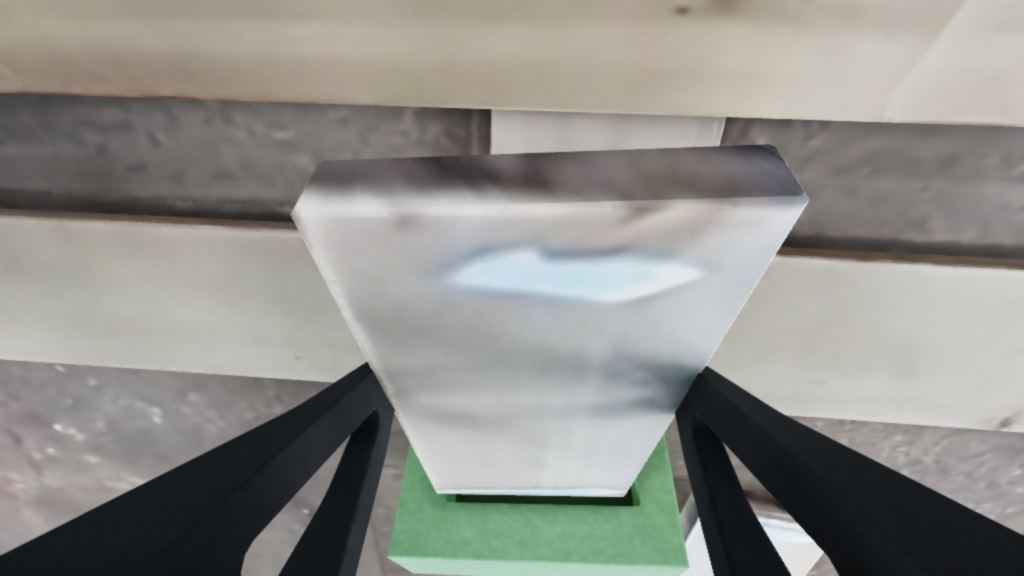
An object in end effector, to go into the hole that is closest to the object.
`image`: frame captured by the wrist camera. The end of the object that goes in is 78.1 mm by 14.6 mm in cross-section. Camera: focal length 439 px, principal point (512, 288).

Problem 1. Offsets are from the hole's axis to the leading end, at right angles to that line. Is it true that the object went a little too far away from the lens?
Yes
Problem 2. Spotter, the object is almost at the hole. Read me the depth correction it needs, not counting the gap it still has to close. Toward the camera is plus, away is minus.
+0.7 mm
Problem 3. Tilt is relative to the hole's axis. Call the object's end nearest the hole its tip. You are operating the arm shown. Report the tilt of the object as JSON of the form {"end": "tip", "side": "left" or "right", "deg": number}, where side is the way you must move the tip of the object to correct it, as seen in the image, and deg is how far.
{"end": "tip", "side": "right", "deg": 3}
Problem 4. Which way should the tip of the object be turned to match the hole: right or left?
Right
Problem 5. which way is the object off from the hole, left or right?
left
